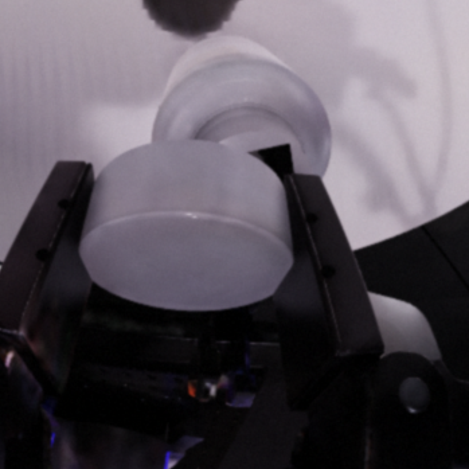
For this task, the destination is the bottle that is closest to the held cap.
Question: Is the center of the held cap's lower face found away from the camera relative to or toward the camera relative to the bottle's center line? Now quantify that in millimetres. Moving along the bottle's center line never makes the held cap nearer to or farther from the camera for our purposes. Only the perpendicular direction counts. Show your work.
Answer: Leading end at [189, 210], bottle at [253, 191]
Gap along the axis ≈ 14.5 mm
Pushed straight on, it lands at [190, 176]
Its miss has a component of 21.2 px toward the camera
Scale that way ≈ 3.62 px/mm
Offset = 21.2 / 3.62 = 5.9 mm
Answer: Toward, 5.9 mm

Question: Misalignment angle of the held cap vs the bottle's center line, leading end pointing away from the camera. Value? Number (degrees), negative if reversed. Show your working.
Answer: If it were straight, the held cap would be seen about 34° from end-on
It's seen about 55° from end-on
Its back end leans 55 - 34 = 21° away from the camera, so its leading end points toward the camera
Answer: -21

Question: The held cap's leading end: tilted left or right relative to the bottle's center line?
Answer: Right

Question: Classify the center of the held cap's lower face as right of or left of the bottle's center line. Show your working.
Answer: Leading end at [189, 210], bottle at [253, 191]
Gap along the axis ≈ 14.5 mm
Pushed straight on, it lands at [190, 176]
Its miss has a component of 61.1 px left
Scale that way ≈ 4.17 px/mm
Offset = 61.1 / 4.17 = 14.7 mm
Answer: Left
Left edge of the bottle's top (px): [190, 197]
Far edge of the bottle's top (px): [255, 240]
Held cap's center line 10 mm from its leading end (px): [186, 254]
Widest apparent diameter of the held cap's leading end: 194 px
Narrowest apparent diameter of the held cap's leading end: 116 px
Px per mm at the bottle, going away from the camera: 3.5
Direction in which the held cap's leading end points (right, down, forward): [0.09, -0.83, 0.55]
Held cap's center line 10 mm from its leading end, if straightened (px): [187, 242]
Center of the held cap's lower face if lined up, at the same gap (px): [262, 227]
